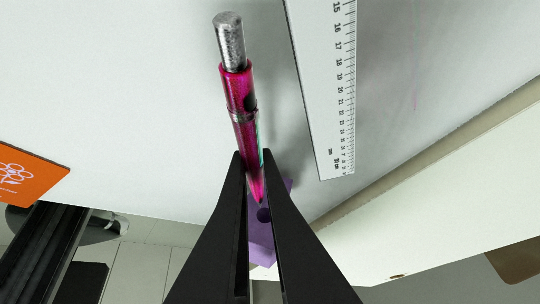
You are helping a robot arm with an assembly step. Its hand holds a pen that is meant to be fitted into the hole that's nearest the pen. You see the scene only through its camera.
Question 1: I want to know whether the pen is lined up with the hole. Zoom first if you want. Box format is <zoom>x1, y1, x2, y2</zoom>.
<zoom>240, 150, 340, 250</zoom>
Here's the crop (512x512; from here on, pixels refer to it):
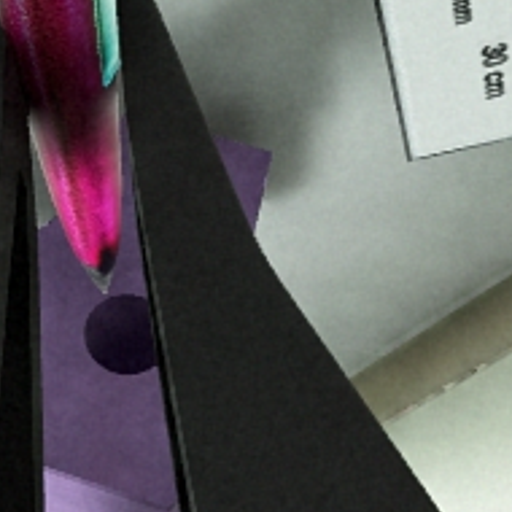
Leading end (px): (104, 290)
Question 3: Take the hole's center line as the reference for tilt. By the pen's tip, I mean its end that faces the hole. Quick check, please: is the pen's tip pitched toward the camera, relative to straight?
No
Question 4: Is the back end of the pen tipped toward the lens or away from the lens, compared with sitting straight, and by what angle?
Toward the lens, 11.8°
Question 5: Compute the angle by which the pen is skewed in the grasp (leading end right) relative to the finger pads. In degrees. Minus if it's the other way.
-0.2
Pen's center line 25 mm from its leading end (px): (94, 235)
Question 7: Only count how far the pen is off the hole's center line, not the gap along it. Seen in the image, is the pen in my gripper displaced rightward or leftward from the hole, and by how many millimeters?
Leftward, 4.1 mm
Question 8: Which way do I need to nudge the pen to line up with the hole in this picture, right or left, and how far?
Right, 4.1 mm
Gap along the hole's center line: 7.1 mm
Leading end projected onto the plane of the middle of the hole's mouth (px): (103, 311)
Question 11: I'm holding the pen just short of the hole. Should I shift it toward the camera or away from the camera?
I should shift it toward the camera.
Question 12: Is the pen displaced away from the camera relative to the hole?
Yes
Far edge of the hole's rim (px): (130, 294)
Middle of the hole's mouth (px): (127, 333)
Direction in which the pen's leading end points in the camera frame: [0.02, 0.50, 0.86]
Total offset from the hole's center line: 5.3 mm
